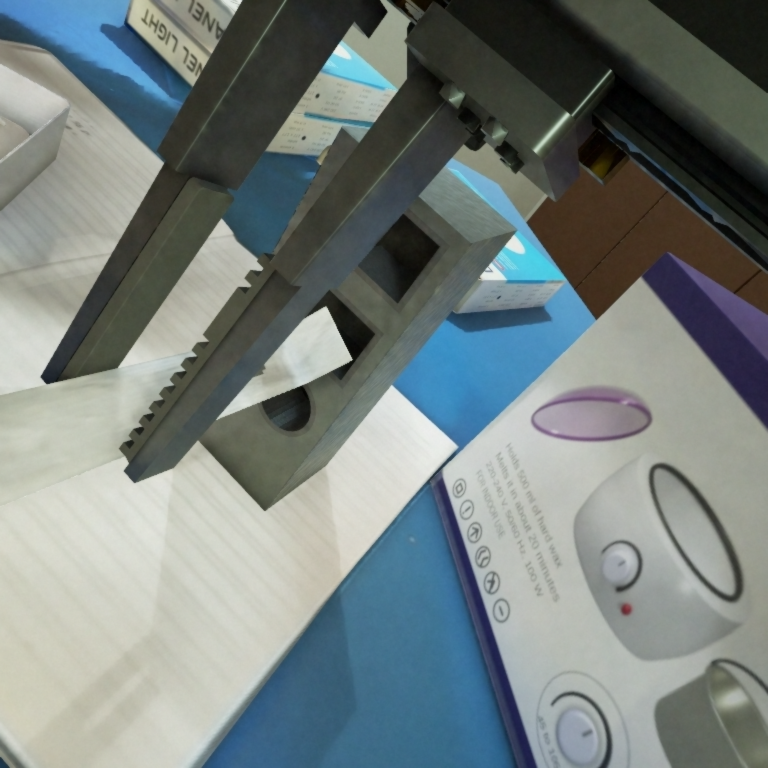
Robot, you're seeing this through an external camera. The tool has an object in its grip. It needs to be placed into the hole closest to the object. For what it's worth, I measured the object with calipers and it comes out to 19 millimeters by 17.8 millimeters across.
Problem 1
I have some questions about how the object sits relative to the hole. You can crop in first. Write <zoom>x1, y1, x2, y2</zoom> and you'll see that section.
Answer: <zoom>220, 240, 410, 430</zoom>
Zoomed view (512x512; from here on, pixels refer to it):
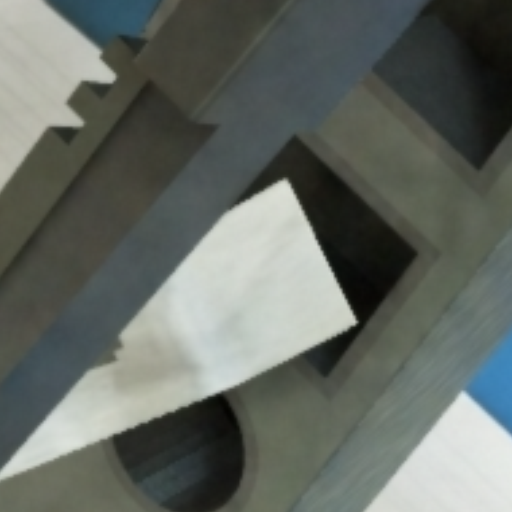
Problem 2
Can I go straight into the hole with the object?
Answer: No. Swing the object's rear end 3° down in the image and 7° away from the camera, pivoting on its leading end. Roll it 22° counterclockwise, as seen from its rear end. Shift the object 2.3 mm toward the camera. Then slide it straight in.
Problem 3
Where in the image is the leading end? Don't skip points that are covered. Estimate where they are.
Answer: [264, 282]
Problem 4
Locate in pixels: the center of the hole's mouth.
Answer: [303, 252]
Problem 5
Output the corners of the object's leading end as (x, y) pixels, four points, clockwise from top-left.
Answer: [175, 243], [286, 178], [357, 323], [243, 382]
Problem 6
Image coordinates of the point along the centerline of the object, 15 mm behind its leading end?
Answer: [198, 302]
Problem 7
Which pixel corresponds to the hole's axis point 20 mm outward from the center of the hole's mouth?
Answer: [207, 292]
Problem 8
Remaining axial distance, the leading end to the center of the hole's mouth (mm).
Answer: 6.6 mm
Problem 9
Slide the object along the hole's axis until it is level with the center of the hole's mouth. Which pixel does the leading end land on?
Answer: [294, 269]
